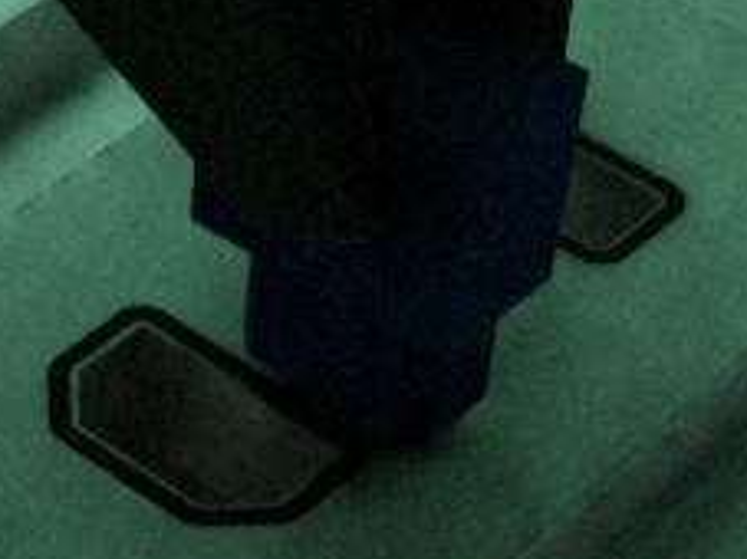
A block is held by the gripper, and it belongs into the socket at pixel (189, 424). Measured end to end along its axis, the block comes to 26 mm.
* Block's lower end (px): (354, 368)
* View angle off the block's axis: 51 deg
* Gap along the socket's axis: 2.6 mm
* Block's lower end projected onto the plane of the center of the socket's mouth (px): (353, 395)

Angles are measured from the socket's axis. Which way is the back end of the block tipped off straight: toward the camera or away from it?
The back end is tipped away from the camera.

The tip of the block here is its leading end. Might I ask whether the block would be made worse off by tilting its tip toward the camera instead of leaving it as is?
Yes

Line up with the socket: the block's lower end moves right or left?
Left

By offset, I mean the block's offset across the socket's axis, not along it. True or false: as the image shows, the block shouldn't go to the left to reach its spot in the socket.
False

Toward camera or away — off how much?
3.2 mm away from the camera.

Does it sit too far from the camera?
Yes.
